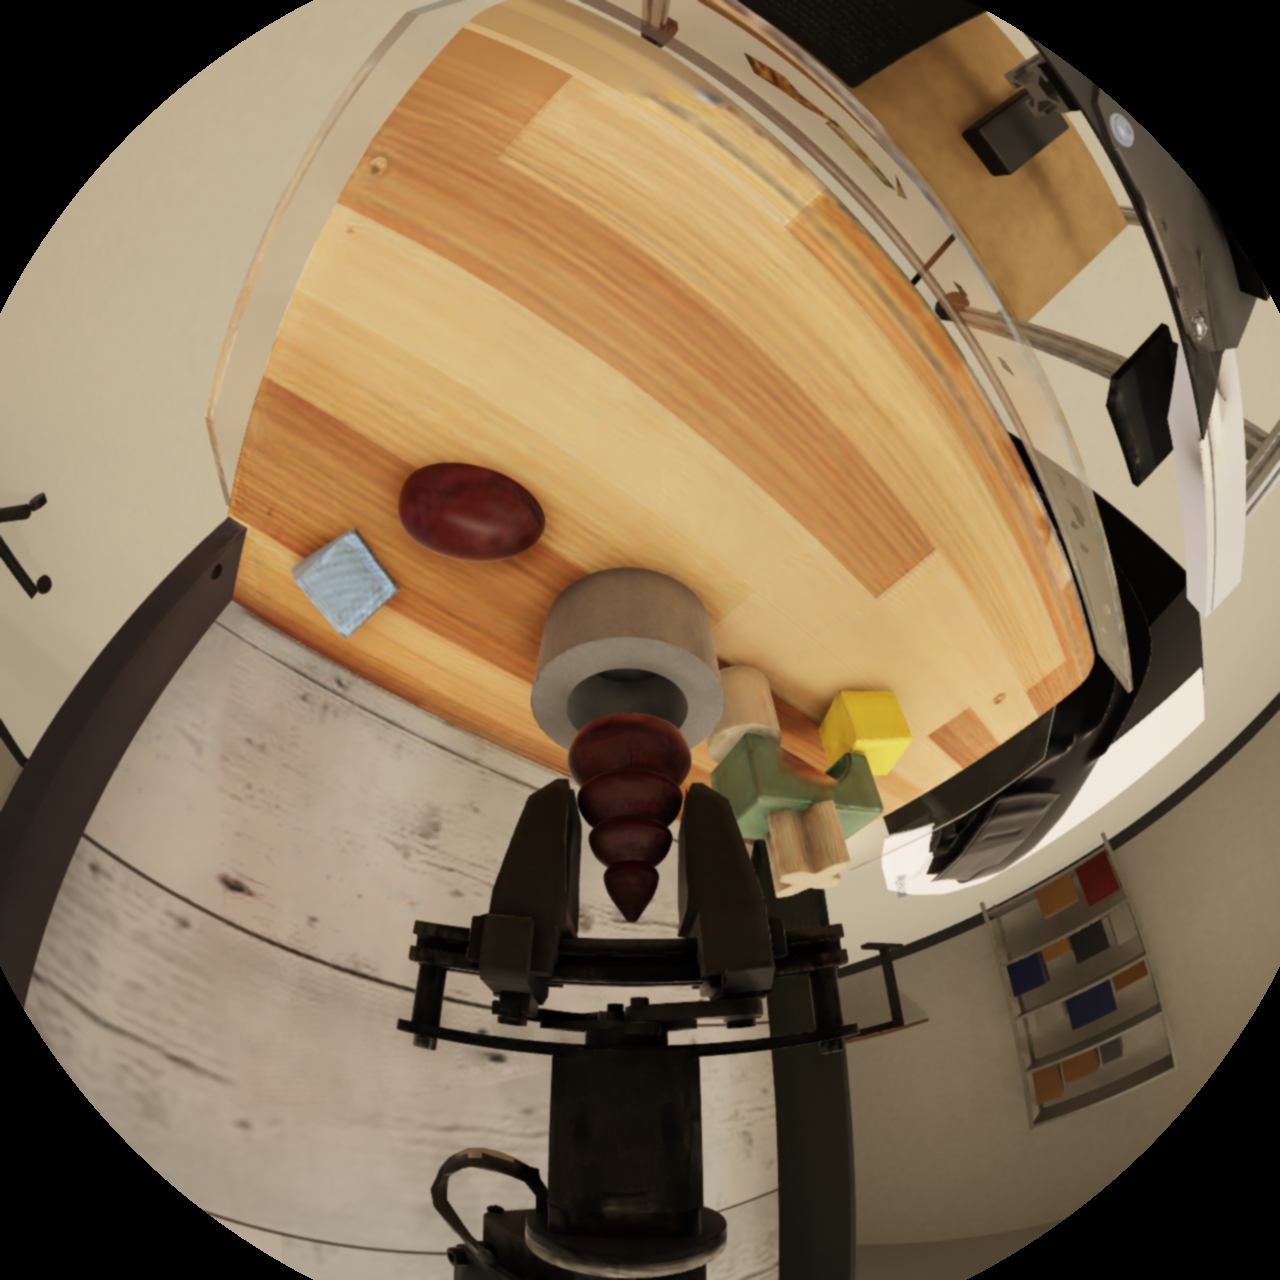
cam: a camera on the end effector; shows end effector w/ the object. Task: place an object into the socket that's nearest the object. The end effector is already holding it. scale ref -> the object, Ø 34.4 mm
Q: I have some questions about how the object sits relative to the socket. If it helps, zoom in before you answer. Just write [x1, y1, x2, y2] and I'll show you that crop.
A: [360, 550, 830, 1020]
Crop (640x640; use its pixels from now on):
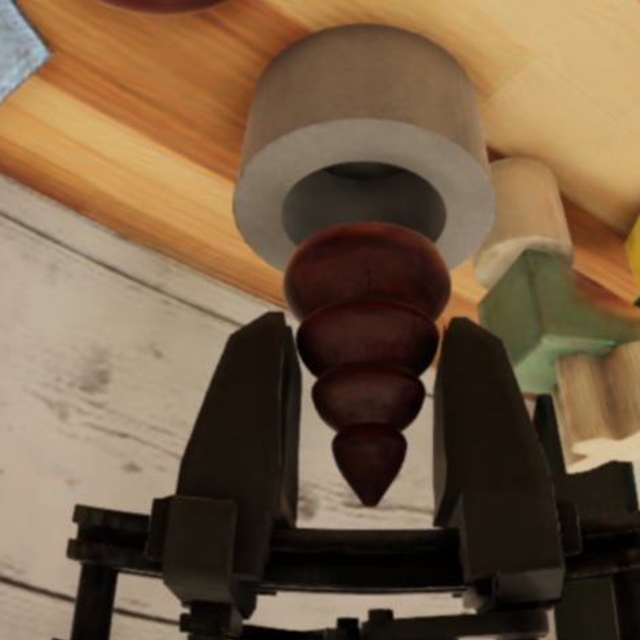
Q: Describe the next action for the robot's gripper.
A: Swing the object's tail end 4 degrees toward the viewer, pivoting on its leading end. Move the object 7.3 mm away from the viewer. Then guide it straight in.
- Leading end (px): (366, 259)
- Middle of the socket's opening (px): (363, 220)
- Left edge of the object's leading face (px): (294, 258)
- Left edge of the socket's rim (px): (281, 219)
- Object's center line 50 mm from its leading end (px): (370, 493)
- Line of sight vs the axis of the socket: 50 degrees
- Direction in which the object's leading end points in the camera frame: [-0.02, -0.71, 0.70]
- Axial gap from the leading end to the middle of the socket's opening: 16.9 mm
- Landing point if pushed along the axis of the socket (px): (366, 199)
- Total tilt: 4 degrees
